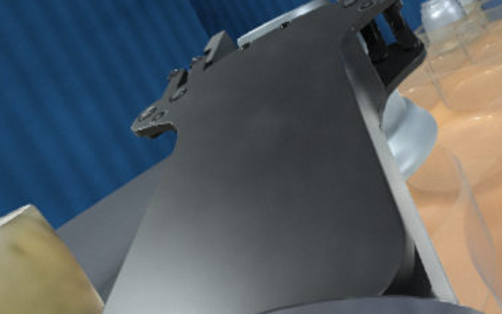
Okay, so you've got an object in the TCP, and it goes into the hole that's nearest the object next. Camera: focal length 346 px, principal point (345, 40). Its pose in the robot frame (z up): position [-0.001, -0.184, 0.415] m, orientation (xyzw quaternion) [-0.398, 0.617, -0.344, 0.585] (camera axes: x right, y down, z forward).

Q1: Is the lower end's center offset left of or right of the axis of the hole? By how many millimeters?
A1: Right, 5 mm

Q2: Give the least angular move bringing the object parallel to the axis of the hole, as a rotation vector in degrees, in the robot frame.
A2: [0, 0, 0]

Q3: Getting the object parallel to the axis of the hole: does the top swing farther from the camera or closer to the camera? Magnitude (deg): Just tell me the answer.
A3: 0 degrees

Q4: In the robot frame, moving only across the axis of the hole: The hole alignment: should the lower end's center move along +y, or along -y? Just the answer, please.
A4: +y

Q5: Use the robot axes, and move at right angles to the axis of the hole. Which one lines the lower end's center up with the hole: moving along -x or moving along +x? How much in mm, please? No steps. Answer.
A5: -x, 8 mm

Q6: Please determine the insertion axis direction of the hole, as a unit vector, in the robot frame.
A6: [0.00, 0.00, -1.00]

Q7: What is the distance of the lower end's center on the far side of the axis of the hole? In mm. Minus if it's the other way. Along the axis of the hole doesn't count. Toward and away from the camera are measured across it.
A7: 7

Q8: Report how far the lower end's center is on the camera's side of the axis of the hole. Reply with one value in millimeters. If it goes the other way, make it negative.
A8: -7

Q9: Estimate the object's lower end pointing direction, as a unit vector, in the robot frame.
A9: [0.01, 0.00, -1.00]

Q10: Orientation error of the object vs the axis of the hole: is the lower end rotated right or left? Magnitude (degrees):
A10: 0 degrees

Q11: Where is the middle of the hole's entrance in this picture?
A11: (364, 199)

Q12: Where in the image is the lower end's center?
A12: (355, 160)

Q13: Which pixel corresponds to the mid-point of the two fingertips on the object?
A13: (283, 18)

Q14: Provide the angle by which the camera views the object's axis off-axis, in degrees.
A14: 67 degrees

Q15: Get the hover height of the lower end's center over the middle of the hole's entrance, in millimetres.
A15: 17 mm

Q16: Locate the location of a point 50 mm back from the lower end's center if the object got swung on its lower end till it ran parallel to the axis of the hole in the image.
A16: (311, 75)

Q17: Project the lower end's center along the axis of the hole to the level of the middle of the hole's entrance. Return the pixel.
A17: (369, 187)
